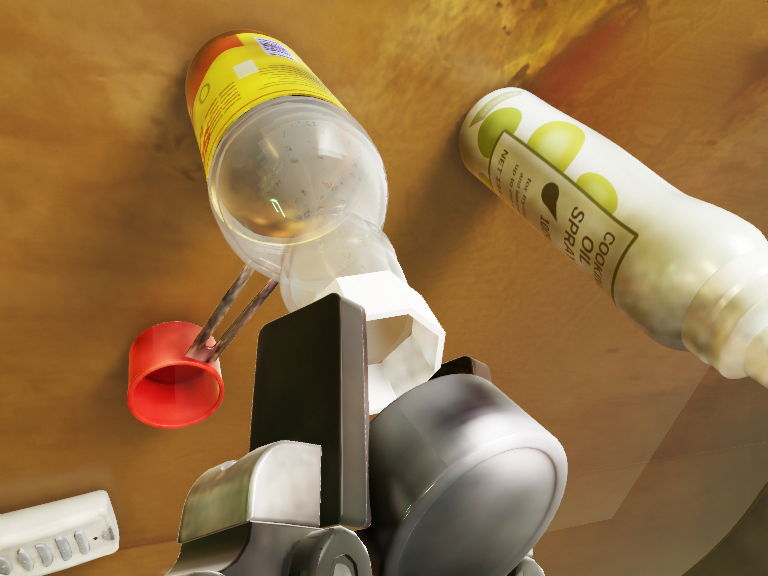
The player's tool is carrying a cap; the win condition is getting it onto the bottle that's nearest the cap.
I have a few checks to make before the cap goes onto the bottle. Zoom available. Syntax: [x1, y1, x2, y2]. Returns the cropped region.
[200, 176, 600, 576]
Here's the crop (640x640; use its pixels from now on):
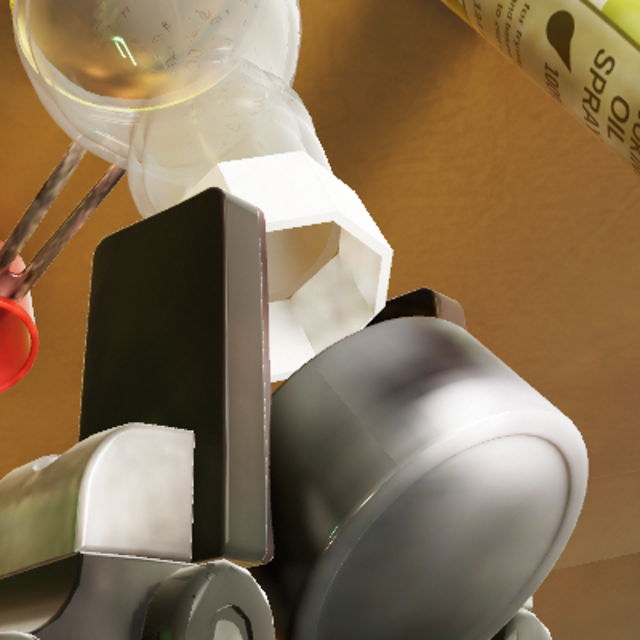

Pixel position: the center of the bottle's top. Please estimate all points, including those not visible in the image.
(287, 304)

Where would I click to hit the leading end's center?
(356, 450)

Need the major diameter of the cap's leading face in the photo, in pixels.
328 px

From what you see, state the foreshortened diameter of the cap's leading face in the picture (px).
192 px

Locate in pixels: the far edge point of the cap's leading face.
(396, 531)

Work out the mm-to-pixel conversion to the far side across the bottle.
5.3

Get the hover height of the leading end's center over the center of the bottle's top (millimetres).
24.3 mm

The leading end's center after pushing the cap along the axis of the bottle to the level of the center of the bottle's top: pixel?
(287, 303)

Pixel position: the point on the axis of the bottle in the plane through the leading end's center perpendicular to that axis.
(356, 451)

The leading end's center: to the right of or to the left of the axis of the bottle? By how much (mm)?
right, 0.1 mm

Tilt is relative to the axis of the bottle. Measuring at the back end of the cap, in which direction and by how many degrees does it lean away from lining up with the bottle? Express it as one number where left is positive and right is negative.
-12°

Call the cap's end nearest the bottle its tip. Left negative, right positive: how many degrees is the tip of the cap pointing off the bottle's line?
-12°

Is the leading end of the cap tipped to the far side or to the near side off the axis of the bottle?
far side

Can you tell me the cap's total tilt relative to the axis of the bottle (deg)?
12°
